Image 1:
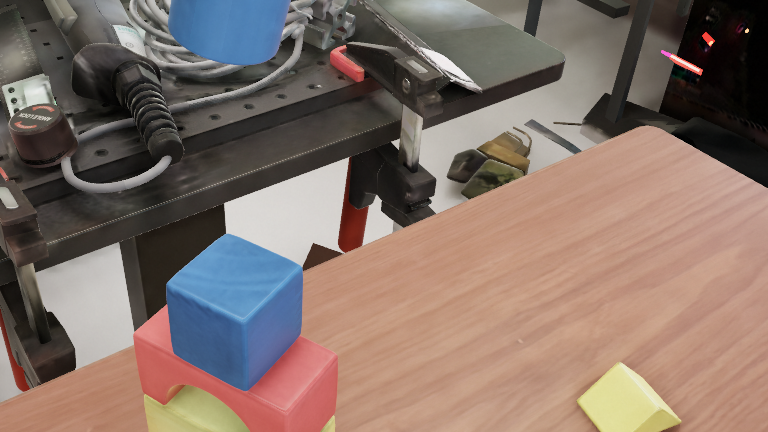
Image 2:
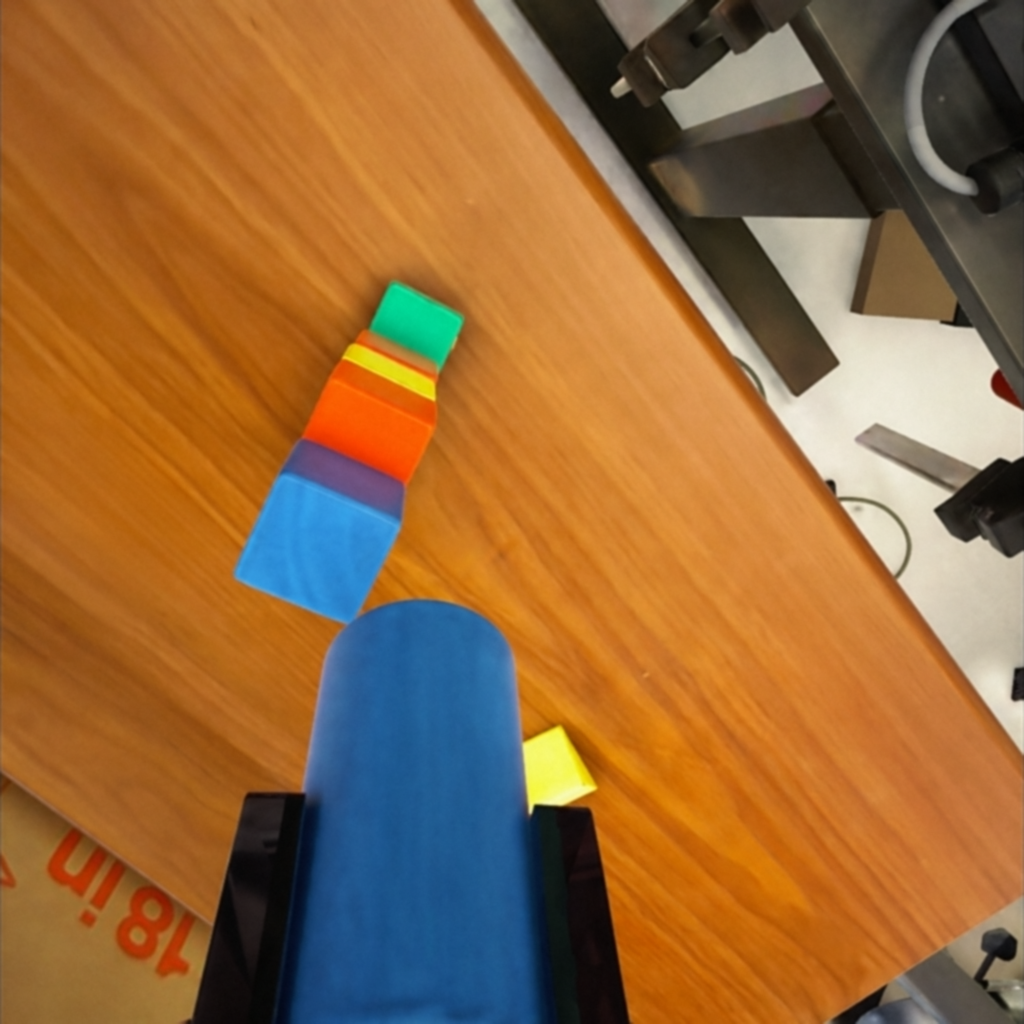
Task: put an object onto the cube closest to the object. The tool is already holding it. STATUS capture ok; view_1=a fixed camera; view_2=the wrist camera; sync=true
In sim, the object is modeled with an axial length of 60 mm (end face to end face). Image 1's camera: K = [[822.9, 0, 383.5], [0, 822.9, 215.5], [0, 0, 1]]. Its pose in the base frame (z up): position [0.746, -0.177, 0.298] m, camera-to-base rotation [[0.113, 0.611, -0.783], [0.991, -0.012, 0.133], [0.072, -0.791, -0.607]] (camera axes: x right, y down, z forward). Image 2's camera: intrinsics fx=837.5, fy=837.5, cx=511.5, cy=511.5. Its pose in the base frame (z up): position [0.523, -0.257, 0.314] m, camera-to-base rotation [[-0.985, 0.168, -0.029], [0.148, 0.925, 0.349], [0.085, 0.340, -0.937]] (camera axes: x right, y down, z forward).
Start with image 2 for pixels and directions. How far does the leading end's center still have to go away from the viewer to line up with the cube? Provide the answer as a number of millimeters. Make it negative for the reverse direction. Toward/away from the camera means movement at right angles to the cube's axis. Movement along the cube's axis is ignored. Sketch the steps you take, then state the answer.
Image 2: leading end at (420, 671), cube at (316, 552)
Image 1: leading end at (223, 36), cube at (235, 273)
Let g be the gap along the axis, d the offset away from image 2's camera, and s the offset to the right in image 2
s ≈ 22.8 mm
In image 2 it looks 12.7 mm out along the axis: 0.4 g + 0.9 d - 0.13 s = 12.7
In image 1 it looks 63.9 mm out along the axis: 0.75 g - 0.29 d + 0.6 s = 63.9
Solving: g = 62.9 mm, d = -10.5 mm
=> 10.5
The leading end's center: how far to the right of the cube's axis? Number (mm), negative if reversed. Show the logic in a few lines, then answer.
Leading end at (420, 671), cube at (316, 552)
Gap along the axis ≈ 63.0 mm
Pushed straight on, it lands at (424, 527)
Its miss has a component of 101.6 px to the right
Scale that way ≈ 4.45 px/mm
Offset = 101.6 / 4.45 = 22.8 mm
=> 22.8
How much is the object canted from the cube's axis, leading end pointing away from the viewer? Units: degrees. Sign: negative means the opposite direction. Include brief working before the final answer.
If it were straight, the object would be seen about 31° from end-on
It's seen about 43° from end-on
Its back end leans 43 - 31 = 12° away from the viewer, so its leading end points toward the viewer
=> -12
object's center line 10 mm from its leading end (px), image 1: (230, 3)
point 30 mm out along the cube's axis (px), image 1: (231, 190)
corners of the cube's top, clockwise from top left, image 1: (161, 282), (226, 229), (305, 263), (244, 323)
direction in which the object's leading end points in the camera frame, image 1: [-0.29, 0.75, 0.60]
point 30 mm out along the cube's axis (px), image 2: (295, 611)
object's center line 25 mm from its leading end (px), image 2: (415, 803)
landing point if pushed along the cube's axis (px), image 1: (232, 220)
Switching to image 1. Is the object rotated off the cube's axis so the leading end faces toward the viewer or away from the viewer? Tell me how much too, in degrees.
away, 3°
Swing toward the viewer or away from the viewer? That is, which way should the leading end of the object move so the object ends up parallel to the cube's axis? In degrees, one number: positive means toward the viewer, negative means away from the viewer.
3
